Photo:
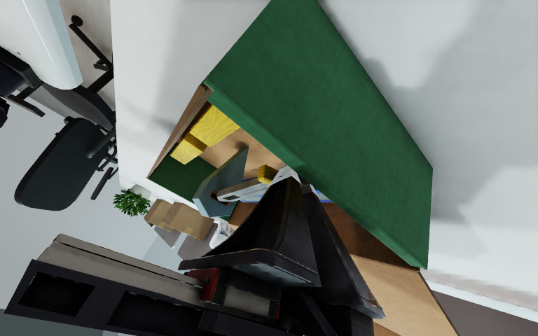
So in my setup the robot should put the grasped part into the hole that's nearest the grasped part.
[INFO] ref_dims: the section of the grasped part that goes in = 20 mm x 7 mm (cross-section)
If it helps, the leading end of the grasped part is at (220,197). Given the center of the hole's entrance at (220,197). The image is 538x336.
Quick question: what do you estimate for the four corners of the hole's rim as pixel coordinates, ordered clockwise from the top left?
(213,189), (229,199), (226,205), (210,196)

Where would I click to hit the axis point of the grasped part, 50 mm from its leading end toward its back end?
(247,189)

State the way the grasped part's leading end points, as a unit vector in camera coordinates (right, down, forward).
[-0.67, 0.25, 0.69]

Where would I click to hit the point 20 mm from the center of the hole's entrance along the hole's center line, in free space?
(227,197)

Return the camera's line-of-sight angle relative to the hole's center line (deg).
20°

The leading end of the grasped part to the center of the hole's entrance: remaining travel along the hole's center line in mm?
Can't tell exactly at this size: probably 0 to 10 mm. A closer look would help.

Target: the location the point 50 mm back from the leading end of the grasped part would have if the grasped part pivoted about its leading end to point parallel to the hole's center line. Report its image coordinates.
(240,197)

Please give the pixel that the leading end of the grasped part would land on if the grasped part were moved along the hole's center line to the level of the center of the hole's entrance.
(219,197)

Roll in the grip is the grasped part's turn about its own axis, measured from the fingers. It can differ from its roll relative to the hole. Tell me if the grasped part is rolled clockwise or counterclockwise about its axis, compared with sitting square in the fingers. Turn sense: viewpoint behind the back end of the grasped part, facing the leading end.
counterclockwise

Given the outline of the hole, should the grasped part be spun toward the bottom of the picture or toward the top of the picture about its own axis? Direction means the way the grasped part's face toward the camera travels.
up

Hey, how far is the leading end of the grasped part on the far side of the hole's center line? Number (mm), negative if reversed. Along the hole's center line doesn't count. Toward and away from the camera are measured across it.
0

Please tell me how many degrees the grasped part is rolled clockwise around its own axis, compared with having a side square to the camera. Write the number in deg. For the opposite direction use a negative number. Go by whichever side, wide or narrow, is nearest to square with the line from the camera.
29

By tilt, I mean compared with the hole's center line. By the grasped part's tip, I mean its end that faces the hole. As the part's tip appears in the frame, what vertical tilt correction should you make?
Tip tilted up

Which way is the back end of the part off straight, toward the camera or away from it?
Away from the camera, by 9°.

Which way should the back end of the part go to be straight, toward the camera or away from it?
Toward the camera, by 9°.
